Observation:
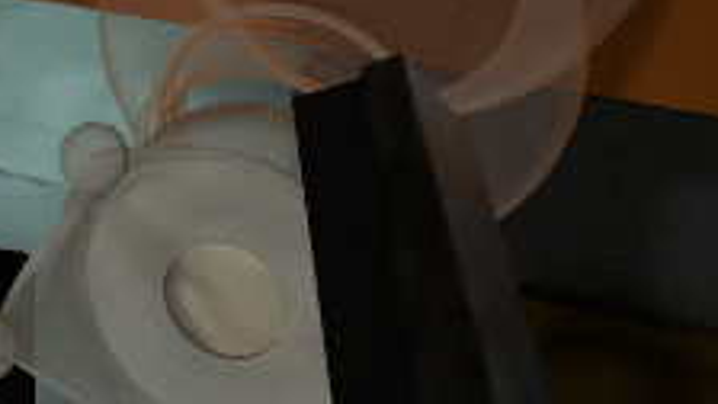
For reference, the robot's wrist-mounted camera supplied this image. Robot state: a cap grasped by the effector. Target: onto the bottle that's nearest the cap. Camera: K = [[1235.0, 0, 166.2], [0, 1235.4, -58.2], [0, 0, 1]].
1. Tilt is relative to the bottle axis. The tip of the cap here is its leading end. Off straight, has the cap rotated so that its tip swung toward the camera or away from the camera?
Away from the camera
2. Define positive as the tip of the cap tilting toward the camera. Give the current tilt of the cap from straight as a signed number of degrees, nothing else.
-14
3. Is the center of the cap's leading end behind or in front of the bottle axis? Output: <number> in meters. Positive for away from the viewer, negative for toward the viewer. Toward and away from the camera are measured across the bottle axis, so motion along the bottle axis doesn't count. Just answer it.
0.0020
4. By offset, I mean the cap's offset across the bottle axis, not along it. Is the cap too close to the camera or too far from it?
Too far
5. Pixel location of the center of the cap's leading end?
(259, 245)
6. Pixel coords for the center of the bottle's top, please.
(261, 186)
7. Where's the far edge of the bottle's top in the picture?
(220, 277)
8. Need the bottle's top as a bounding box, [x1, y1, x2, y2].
[135, 67, 399, 295]
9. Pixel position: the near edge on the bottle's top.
(308, 83)
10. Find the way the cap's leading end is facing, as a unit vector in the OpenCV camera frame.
[0.34, -0.20, 0.92]
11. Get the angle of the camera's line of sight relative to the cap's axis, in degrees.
30
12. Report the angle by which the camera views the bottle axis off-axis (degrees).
42
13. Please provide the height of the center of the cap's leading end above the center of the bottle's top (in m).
0.0081
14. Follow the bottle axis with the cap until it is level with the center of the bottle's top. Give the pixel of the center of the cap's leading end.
(277, 206)
